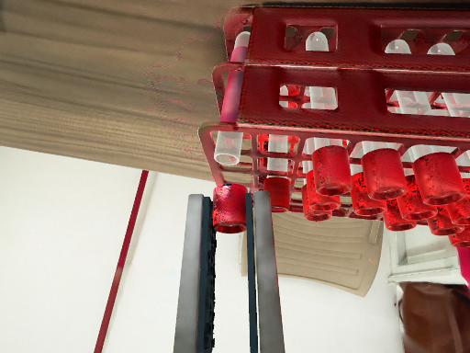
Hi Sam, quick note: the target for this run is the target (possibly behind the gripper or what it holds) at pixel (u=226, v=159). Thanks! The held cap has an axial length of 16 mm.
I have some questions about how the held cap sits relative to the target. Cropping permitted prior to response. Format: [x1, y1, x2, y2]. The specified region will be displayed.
[170, 140, 300, 270]
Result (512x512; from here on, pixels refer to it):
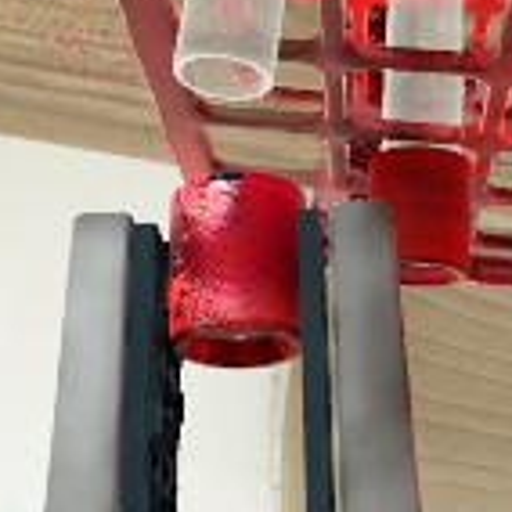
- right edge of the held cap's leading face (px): [306, 202]
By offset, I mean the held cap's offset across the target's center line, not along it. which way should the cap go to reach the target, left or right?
left
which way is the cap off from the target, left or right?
right
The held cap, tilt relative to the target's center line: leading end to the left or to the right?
left
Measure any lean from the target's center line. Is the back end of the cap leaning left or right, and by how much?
Right, 8°
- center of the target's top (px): [222, 77]
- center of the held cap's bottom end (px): [238, 200]
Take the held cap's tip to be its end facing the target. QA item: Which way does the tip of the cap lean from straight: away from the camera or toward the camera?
The tip leans 5° away from the camera.
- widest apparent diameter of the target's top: 103 px
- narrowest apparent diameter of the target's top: 46 px
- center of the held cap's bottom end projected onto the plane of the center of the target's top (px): [256, 83]
